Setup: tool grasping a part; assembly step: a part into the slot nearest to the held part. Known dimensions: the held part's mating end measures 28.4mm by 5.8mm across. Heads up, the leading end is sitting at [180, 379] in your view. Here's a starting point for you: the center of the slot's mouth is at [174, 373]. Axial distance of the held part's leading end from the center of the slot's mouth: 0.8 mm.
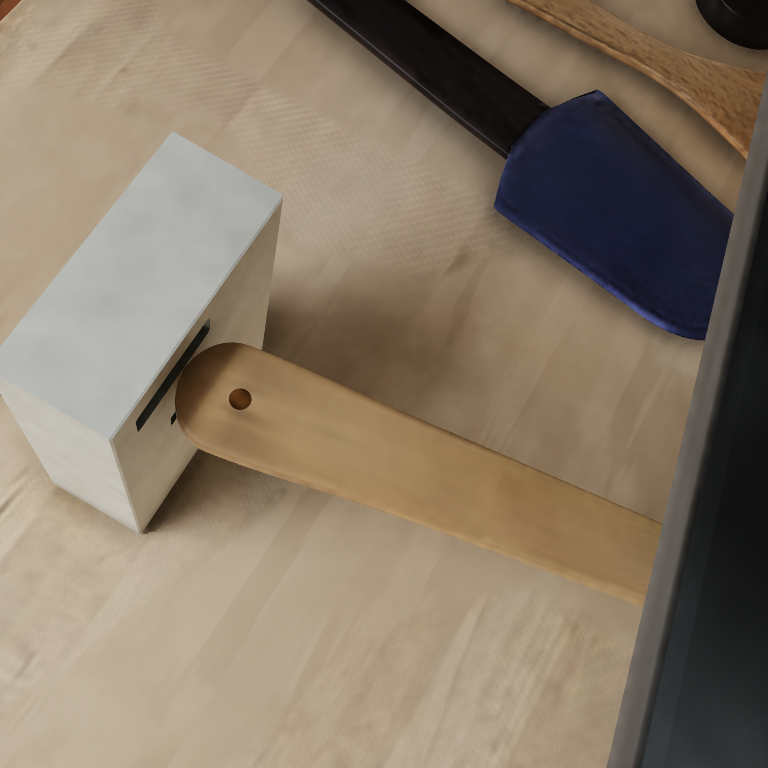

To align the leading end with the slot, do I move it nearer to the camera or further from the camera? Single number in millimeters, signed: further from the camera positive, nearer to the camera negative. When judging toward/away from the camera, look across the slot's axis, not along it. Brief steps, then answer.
Leading end at [180, 379], slot at [174, 373]
Gap along the axis ≈ 0.8 mm
Pushed straight in, it lands at [177, 377]
Its miss has a component of 4.8 px further from the camera
Scale that way ≈ 0.89 px/mm
Offset = 4.8 / 0.89 = 5.4 mm
=> -5.4
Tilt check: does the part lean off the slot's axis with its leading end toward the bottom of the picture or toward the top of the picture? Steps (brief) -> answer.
Leading end at [180, 379]
50 mm back along its center line: [367, 453]
If it were straight, that would be at [355, 481]
The difference has a component of 30.4 px toward the top of the picture
At about 4.04 px/mm, that's 30.4 / 4.04 = 7.5 mm
Its rear end leans asin(7.5 / 50) = 9° that way, so its leading end points toward the bottom of the picture
=> down
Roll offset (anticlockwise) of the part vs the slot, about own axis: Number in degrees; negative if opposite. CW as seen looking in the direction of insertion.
+1
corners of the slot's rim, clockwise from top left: [210, 315], [209, 330], [137, 433], [135, 421]
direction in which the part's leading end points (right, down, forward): [-0.92, -0.37, -0.07]
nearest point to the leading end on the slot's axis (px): [177, 375]
